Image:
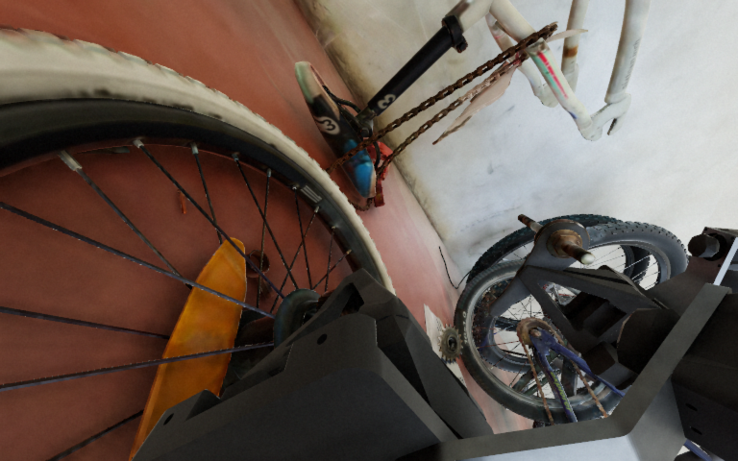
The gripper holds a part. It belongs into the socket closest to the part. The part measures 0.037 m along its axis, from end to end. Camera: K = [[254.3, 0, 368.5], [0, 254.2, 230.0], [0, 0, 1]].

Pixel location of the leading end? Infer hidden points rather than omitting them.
(328, 310)
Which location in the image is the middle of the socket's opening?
(322, 331)
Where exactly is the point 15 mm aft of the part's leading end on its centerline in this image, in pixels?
(345, 306)
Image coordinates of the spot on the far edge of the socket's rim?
(338, 325)
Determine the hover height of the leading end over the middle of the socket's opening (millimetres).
3.8
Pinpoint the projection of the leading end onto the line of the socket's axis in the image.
(327, 330)
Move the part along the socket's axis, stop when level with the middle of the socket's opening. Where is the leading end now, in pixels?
(323, 312)
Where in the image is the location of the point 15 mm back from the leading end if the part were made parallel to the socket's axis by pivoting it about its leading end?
(347, 304)
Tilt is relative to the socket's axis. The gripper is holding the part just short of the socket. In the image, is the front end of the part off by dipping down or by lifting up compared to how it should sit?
up
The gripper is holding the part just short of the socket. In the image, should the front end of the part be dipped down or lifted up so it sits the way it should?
down
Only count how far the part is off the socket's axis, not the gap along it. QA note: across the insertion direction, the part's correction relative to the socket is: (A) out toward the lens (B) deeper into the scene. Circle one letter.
A
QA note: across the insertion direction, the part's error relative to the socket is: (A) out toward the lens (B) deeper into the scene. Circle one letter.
B
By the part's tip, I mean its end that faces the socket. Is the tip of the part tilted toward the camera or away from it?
away
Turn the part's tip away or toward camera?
toward
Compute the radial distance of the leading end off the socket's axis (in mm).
12.2
